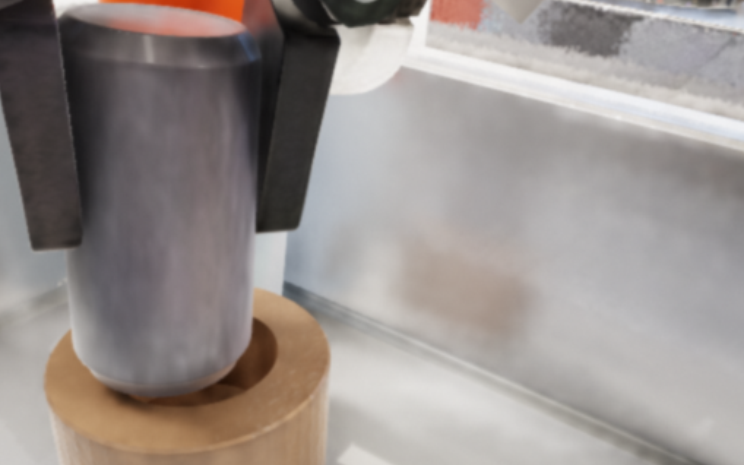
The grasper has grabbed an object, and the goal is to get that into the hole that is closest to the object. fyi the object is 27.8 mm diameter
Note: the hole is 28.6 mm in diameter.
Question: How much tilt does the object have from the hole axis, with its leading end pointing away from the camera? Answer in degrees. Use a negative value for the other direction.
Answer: -2

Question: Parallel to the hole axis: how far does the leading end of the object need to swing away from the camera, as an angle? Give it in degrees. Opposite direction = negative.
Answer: 2

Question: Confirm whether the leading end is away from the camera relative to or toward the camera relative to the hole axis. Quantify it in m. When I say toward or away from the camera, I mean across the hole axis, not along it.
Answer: Toward, 0.0019 m

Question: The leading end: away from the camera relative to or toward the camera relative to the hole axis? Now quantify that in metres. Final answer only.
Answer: Toward, 0.0019 m

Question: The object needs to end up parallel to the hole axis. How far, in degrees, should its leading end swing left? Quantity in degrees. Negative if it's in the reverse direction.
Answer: -3

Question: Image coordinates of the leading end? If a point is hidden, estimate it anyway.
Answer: (166, 352)

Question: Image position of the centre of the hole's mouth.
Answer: (194, 351)

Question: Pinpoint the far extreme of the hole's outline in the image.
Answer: (190, 306)

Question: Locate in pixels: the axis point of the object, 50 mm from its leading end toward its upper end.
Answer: (160, 51)

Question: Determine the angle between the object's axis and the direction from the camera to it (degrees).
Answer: 55°

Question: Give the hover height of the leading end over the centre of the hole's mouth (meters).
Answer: 0.0019 m

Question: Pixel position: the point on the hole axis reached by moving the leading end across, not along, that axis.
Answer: (194, 342)

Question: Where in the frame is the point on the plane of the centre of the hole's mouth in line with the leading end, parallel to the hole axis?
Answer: (167, 361)
